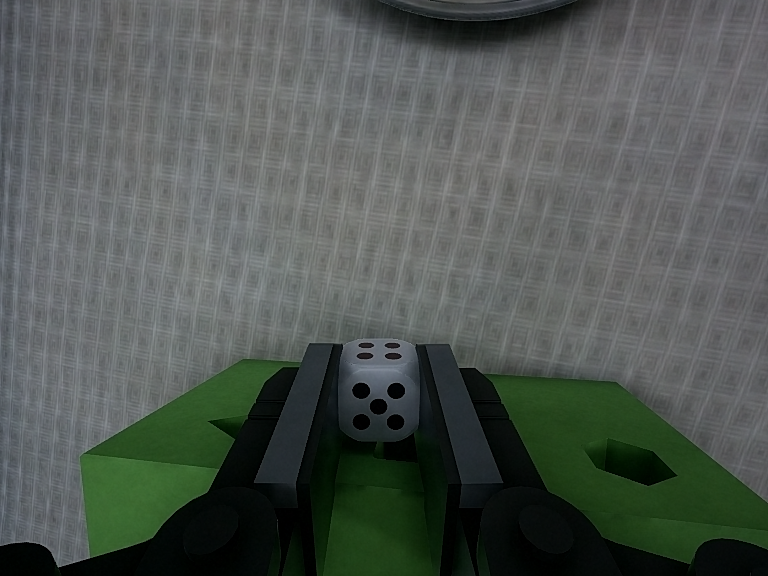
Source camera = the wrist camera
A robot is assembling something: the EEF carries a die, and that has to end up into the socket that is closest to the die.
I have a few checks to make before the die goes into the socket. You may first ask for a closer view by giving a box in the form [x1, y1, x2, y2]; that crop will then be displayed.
[190, 270, 490, 570]
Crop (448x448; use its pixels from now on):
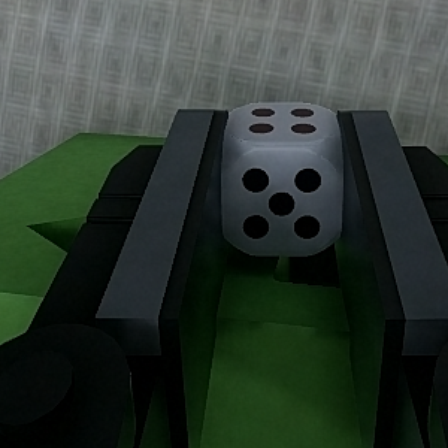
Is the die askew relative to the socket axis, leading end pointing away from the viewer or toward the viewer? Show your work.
If it were straight, the die would be seen about 63° from end-on
It's seen about 57° from end-on
Its tail end leans 63 - 57 = 6° toward the viewer, so its leading end points away from the viewer
Answer: Away
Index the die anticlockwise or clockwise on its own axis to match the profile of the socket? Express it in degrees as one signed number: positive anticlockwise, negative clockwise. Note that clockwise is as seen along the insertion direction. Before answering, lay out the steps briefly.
Across its leading end, its midline runs from [225, 225] to [337, 226]
Matched to the socket, that would run from [227, 220] to [338, 231]
So it's rolled about 9° anticlockwise
Answer: -9
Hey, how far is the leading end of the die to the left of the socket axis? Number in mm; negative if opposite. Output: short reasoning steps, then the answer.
Leading end at [281, 225], socket at [339, 254]
Gap along the axis ≈ 4.4 mm
Pushed straight in, it lands at [281, 253]
Its miss has a component of 57.4 px to the left
Scale that way ≈ 6.74 px/mm
Offset = 57.4 / 6.74 = 8.5 mm
Answer: 8.5
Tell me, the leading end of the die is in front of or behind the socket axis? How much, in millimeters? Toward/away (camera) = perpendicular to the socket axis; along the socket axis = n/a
0.4 mm in front
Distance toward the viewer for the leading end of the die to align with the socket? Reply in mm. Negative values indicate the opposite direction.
-0.4
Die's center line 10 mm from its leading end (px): [282, 163]
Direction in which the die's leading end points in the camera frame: [-0.01, 0.98, 0.22]
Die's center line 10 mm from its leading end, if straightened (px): [282, 160]
